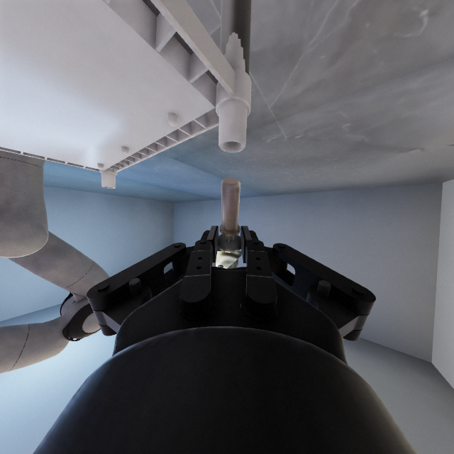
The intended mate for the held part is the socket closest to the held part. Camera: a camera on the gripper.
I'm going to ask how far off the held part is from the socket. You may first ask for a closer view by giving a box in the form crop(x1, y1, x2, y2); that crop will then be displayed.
crop(180, 100, 310, 230)
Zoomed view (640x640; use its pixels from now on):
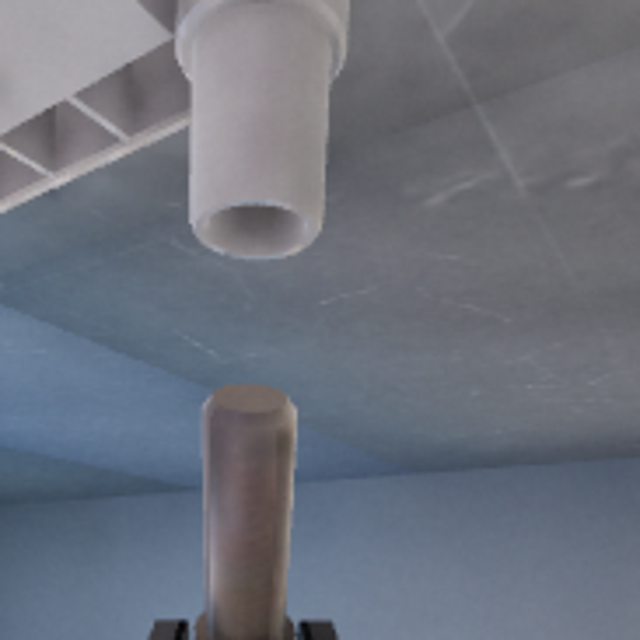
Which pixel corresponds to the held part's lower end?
(249, 397)
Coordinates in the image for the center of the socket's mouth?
(256, 231)
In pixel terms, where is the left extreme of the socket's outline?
(205, 230)
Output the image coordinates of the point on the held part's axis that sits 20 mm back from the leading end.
(245, 513)
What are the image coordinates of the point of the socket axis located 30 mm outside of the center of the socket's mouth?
(250, 430)
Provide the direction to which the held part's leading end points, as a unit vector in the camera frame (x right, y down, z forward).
[0.02, -0.78, -0.63]
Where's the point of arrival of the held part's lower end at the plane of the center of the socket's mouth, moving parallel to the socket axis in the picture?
(254, 222)
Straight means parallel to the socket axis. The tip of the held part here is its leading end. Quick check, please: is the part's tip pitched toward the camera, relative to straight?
Yes
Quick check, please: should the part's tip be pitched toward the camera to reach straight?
No
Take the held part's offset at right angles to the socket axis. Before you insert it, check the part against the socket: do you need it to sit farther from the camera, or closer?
Farther
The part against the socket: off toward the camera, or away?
toward the camera
